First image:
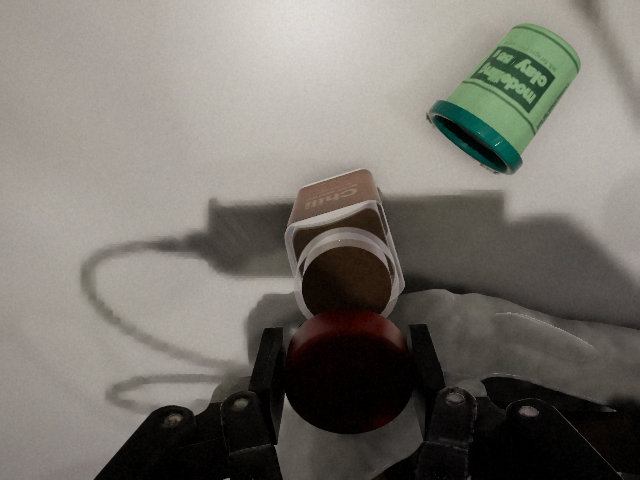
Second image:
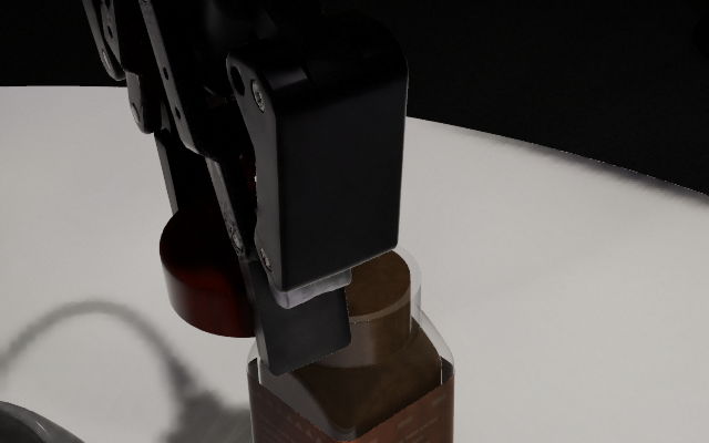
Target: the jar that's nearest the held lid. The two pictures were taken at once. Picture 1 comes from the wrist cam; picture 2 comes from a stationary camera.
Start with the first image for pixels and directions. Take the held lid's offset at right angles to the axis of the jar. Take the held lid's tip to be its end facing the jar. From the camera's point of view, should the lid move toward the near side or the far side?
Toward the near side.
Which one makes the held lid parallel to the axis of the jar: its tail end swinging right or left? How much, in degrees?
right, 0.2 degrees
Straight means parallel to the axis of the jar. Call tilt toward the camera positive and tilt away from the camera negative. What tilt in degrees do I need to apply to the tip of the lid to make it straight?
-4.5°
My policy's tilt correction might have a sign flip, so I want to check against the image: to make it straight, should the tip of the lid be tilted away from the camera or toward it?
The tip should be tilted away from the camera.
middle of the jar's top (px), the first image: [346, 288]
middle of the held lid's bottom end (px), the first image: [347, 359]
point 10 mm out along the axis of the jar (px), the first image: [347, 300]
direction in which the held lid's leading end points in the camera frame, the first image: [0.04, -0.39, 0.92]
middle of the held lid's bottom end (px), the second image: [256, 279]
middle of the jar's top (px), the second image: [347, 276]
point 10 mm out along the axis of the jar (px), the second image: [345, 244]
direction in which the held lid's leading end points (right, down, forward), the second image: [0.10, 0.80, 0.60]
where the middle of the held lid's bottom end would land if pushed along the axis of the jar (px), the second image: [258, 303]
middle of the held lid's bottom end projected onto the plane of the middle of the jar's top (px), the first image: [347, 348]
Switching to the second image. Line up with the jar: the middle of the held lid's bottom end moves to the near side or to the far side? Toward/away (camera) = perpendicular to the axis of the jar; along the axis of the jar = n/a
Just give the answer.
far side
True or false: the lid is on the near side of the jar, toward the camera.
True
